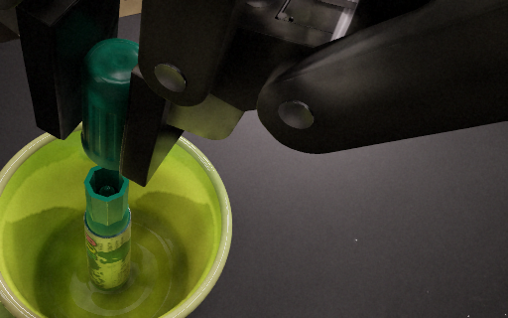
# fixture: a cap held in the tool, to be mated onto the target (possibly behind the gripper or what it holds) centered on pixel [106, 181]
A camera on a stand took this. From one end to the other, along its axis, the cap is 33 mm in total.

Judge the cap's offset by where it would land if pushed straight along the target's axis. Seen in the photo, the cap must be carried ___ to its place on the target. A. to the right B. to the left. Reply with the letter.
B
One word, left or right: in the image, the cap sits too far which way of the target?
right
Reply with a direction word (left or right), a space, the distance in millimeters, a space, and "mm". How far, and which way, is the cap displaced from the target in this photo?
right 2.9 mm
